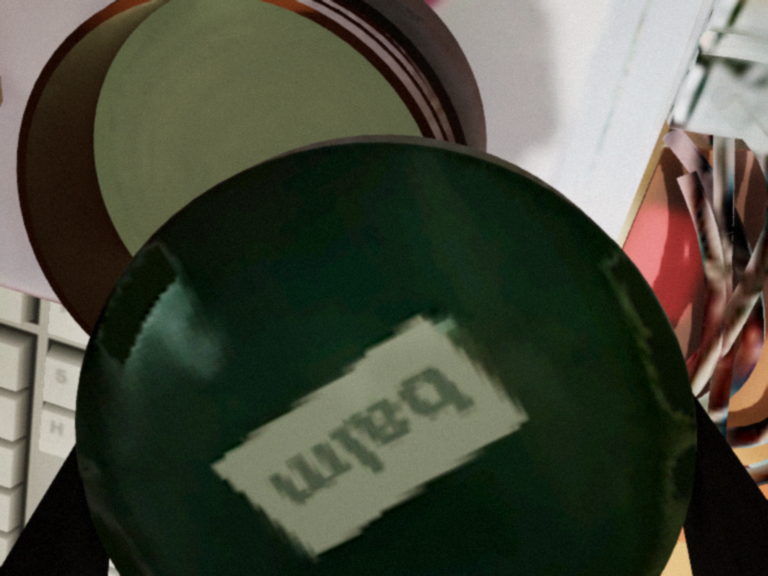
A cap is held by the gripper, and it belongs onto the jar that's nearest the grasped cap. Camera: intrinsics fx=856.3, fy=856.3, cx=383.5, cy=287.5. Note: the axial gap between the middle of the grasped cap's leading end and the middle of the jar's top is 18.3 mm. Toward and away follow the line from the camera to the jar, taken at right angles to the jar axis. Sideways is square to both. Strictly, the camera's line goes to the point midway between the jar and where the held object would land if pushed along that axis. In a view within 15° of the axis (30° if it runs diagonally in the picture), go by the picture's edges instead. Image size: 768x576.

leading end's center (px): (385, 414)
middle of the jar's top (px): (228, 221)
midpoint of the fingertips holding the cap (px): (379, 364)
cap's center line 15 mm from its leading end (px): (379, 458)
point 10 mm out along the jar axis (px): (205, 244)
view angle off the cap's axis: 22°

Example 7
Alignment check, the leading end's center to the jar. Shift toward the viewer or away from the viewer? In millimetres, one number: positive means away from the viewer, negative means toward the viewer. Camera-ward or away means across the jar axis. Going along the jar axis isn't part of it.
-4.7

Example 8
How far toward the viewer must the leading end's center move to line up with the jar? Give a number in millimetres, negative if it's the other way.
+4.7

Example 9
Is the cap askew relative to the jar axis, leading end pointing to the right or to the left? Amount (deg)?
0°

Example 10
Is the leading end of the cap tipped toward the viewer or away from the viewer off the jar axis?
away

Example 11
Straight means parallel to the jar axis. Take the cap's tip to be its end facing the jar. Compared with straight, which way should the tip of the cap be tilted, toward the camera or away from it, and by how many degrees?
Toward the camera, 13°
